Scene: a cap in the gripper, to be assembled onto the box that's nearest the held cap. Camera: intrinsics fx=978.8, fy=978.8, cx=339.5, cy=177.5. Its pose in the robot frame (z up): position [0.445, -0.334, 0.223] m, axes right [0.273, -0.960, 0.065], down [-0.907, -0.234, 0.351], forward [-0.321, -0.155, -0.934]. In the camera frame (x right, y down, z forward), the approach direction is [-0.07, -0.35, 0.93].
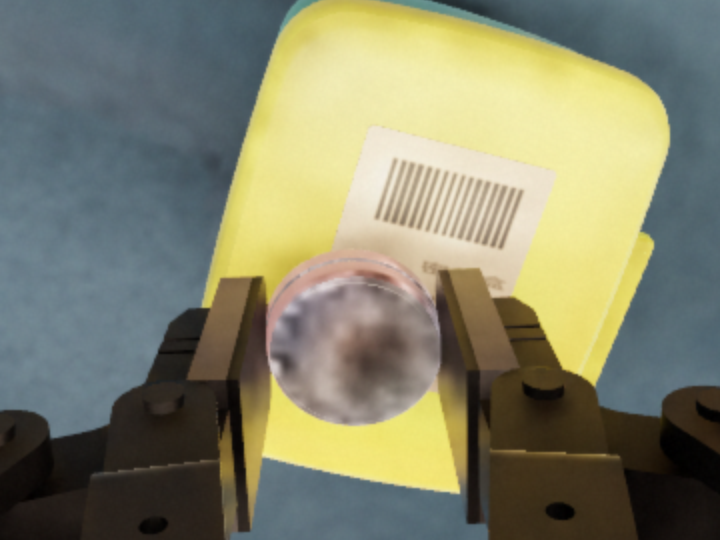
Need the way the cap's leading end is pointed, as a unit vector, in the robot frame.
[0.01, -0.07, -1.00]
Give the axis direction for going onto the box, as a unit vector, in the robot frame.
[0.00, 0.00, -1.00]
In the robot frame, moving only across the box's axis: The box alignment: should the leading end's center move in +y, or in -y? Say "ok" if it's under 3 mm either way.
-y
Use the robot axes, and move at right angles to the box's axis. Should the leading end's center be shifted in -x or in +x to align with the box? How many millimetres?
+x, 4.4 mm
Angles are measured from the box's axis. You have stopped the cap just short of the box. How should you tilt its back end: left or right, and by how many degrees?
Right, 4°
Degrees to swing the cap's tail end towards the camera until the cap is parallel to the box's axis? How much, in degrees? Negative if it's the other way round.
-1
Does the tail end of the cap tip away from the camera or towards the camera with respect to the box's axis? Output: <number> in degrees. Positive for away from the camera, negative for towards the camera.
-1
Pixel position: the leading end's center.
x=351, y=327
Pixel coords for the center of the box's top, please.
x=424, y=288
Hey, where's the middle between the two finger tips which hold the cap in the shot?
x=352, y=345
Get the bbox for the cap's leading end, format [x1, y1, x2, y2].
[265, 248, 437, 401]
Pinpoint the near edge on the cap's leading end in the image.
x=332, y=250
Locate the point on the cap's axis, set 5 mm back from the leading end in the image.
x=351, y=342
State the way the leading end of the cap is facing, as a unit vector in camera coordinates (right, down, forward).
[0.00, -0.34, 0.94]
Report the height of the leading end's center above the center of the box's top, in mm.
11.8 mm
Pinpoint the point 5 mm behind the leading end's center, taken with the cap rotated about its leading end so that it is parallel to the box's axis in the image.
x=353, y=343
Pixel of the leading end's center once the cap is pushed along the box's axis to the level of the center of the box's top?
x=346, y=294
